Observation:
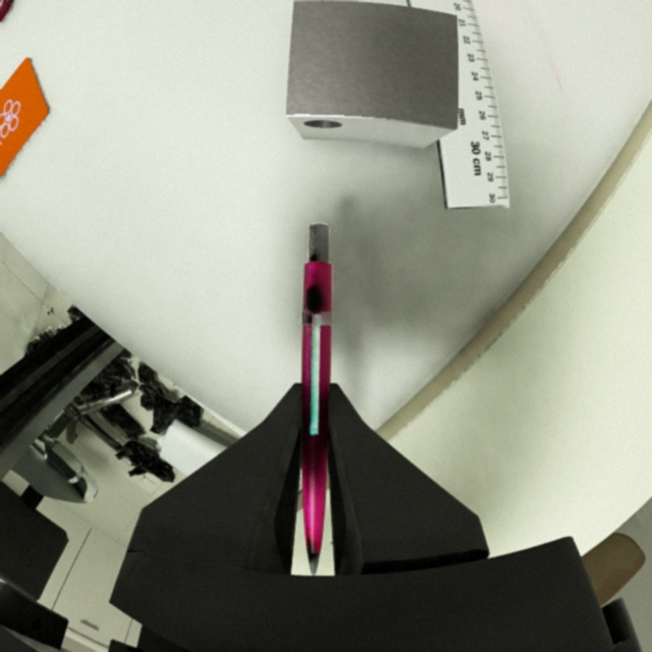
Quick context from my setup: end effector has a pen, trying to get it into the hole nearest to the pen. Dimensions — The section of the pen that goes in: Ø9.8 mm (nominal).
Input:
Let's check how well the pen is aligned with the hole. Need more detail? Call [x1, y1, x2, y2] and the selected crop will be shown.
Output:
[230, 50, 540, 360]
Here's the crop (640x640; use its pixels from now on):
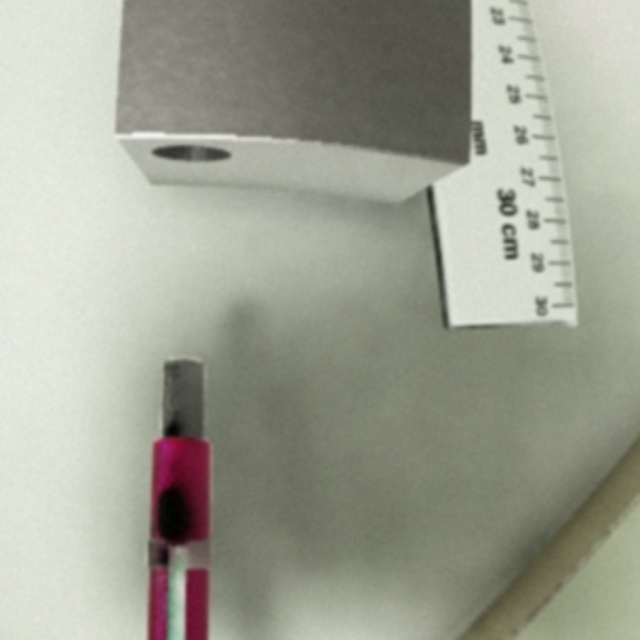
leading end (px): (184, 361)
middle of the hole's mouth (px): (191, 153)
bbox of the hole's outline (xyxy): [151, 145, 231, 161]
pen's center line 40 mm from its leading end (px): (178, 609)
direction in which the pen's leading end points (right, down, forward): [0.02, -1.00, -0.07]
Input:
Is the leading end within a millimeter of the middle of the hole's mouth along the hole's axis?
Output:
no
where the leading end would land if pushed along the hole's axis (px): (193, 151)
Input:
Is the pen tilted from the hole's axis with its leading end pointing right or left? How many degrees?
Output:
left, 1 degree
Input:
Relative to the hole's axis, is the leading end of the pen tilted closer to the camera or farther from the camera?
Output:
farther
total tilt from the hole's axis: 18 degrees
